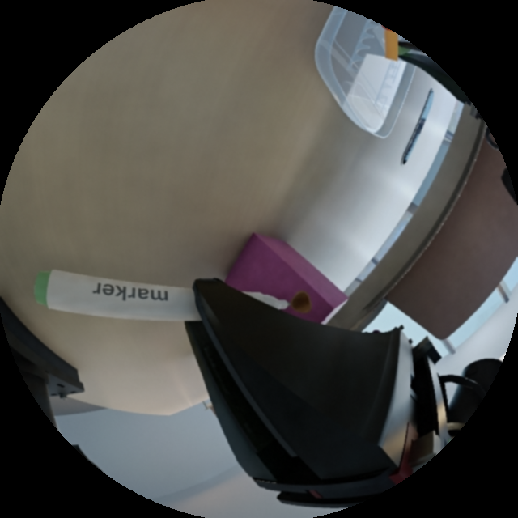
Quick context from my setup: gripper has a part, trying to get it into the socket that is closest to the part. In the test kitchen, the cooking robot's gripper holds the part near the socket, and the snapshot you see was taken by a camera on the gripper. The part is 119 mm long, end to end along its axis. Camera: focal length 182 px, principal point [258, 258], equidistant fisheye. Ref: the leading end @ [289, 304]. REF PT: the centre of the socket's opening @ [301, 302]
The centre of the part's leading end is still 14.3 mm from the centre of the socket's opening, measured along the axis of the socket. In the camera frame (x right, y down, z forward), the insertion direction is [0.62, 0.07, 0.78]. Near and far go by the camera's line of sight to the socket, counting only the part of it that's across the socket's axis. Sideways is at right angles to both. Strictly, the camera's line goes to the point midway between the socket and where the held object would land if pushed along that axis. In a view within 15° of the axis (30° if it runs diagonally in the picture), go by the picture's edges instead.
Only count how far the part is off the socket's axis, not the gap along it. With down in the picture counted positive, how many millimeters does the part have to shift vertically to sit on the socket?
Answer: 1.3 mm
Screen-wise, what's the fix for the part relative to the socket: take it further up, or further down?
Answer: Take it further down on the screen.
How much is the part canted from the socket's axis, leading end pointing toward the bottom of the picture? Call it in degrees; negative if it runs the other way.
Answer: 8
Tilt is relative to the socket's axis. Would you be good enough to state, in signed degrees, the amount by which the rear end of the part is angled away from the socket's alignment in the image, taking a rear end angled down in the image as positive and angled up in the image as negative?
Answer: -8°
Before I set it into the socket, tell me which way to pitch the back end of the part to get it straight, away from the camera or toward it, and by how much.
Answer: Toward the camera by 7°
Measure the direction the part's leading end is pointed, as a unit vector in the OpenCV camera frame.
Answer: [0.73, 0.15, 0.66]
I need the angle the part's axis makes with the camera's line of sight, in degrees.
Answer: 38 degrees
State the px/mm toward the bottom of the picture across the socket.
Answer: 1.5
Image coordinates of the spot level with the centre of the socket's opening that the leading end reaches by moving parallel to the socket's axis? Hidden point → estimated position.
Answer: [300, 301]
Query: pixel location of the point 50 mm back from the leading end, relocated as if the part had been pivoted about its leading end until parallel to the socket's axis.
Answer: [225, 320]
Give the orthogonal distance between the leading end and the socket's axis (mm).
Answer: 1.4 mm
